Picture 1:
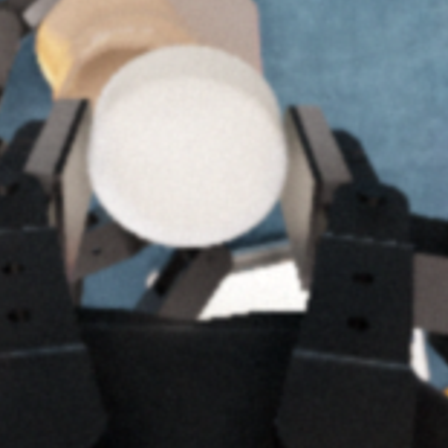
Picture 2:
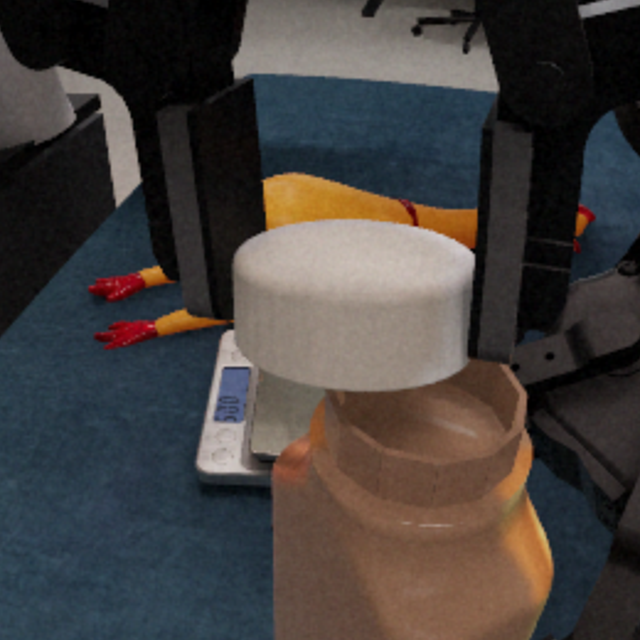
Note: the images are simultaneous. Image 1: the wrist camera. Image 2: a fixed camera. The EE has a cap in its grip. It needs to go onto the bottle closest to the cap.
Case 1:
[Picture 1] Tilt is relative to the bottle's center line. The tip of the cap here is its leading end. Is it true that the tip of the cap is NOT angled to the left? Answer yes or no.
no

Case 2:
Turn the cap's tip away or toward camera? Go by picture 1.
away

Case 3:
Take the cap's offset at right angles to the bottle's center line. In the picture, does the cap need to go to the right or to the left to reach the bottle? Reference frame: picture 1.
It needs to go to the left.

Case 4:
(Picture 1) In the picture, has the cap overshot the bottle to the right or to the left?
It has overshot to the right.

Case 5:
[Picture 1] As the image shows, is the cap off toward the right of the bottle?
Yes
